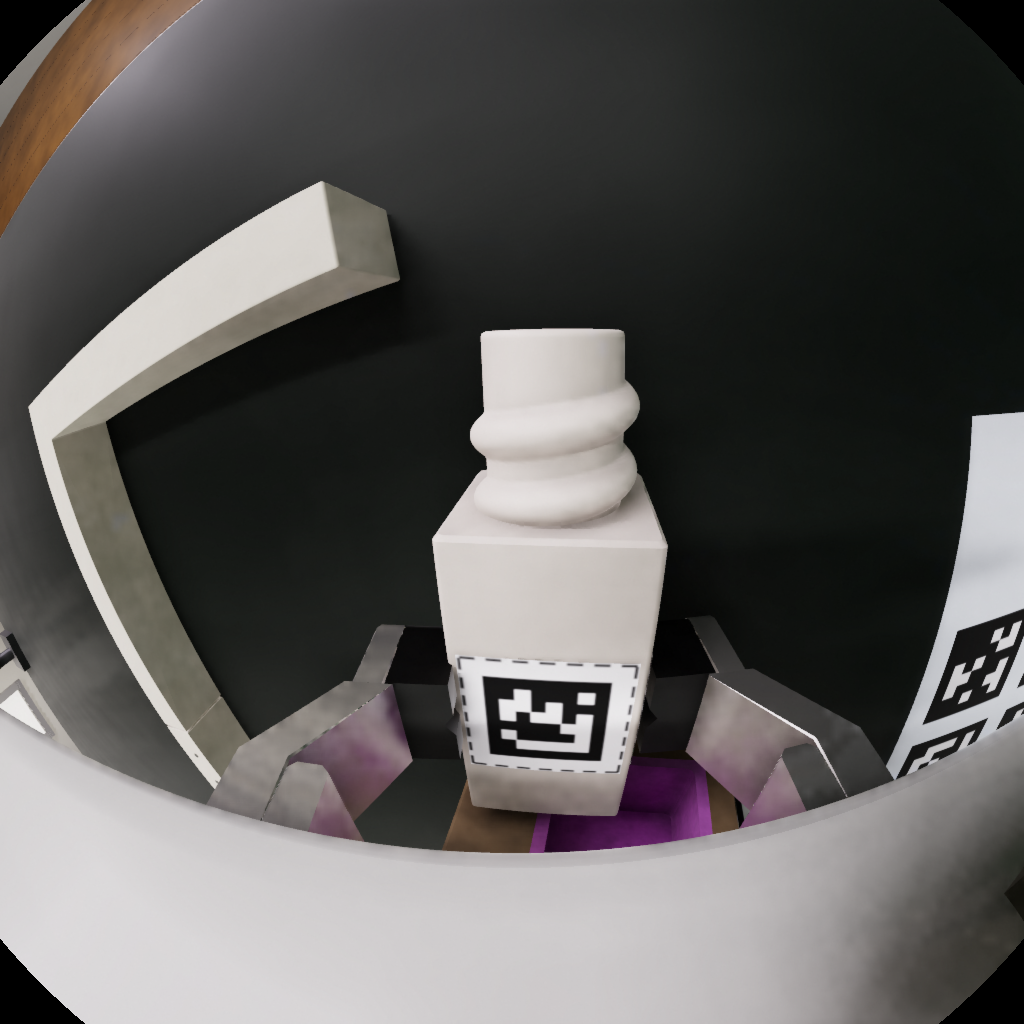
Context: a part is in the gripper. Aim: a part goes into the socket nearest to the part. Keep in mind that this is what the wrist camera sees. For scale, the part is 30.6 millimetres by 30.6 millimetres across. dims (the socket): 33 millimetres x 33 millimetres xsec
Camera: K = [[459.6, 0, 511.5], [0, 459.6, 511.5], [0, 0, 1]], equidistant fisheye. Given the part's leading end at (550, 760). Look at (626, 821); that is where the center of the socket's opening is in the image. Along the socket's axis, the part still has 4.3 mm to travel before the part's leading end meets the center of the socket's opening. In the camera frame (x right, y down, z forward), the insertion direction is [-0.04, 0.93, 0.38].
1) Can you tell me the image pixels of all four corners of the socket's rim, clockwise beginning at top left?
(560, 757), (694, 768), (703, 889), (538, 879)
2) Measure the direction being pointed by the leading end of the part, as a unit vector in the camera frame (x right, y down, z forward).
[0.03, 0.93, 0.37]
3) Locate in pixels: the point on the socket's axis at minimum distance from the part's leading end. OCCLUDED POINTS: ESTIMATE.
(631, 812)
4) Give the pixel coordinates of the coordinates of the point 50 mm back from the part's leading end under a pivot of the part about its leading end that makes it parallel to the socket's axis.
(575, 570)
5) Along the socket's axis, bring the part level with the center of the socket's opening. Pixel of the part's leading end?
(548, 770)
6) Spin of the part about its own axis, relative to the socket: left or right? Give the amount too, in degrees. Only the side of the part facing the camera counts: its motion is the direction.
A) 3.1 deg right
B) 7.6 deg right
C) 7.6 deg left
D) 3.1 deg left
A
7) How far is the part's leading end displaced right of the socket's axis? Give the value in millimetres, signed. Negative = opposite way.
-20.2
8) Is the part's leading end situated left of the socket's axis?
yes
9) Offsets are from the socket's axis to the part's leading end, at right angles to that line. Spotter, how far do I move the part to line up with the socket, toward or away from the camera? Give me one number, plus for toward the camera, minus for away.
+9.2 mm
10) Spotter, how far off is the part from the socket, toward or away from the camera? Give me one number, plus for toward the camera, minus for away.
-9.2 mm
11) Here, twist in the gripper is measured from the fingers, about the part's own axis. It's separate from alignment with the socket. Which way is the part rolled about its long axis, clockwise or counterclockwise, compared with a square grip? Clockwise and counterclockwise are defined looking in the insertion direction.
clockwise
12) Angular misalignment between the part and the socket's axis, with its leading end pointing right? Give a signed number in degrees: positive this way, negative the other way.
3.8
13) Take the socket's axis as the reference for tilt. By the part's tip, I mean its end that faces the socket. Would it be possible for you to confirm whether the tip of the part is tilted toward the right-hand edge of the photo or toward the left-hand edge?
It is tilted toward the right-hand edge.
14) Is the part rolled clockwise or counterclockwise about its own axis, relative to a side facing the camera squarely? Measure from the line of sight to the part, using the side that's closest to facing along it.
clockwise
